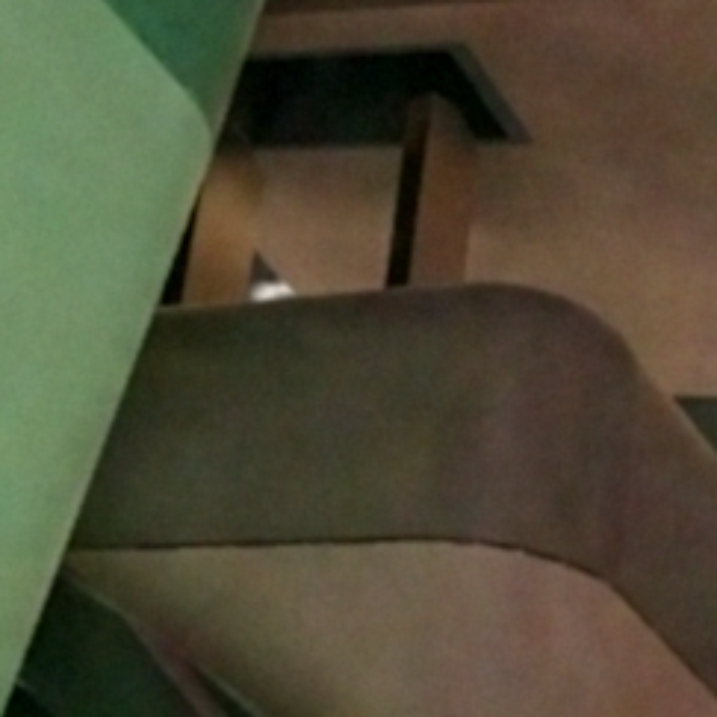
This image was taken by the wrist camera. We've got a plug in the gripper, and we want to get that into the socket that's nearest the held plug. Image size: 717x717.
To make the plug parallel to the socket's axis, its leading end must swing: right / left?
Right
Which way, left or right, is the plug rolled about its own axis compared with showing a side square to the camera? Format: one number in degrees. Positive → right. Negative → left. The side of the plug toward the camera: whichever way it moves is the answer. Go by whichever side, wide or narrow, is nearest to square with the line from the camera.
-30
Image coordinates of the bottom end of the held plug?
(337, 125)
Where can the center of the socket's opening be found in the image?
(345, 100)
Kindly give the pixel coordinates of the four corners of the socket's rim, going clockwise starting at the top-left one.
(184, 62), (448, 49), (510, 138), (253, 145)
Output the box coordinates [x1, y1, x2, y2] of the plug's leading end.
[193, 79, 483, 167]
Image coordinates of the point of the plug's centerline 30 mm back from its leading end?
(253, 670)
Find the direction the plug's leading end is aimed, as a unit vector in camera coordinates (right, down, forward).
[0.16, -0.86, 0.48]
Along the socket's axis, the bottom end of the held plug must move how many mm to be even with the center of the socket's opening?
1.6 mm
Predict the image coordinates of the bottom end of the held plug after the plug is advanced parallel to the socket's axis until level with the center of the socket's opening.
(345, 99)
